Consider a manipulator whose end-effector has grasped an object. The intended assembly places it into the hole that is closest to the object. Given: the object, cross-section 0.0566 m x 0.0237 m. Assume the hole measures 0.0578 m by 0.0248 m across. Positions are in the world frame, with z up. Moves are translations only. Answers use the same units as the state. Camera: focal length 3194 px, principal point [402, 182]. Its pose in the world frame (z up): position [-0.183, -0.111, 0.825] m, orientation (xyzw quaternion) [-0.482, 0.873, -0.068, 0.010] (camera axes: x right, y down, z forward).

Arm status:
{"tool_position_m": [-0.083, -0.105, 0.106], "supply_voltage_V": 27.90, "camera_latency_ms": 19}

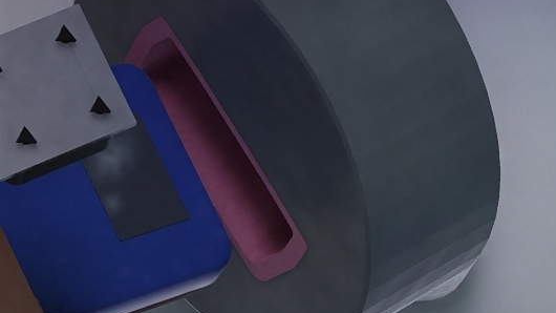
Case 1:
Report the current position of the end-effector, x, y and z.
[-0.083, -0.105, 0.106]
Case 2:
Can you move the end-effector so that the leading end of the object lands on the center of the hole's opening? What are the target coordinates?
[-0.083, -0.116, 0.105]
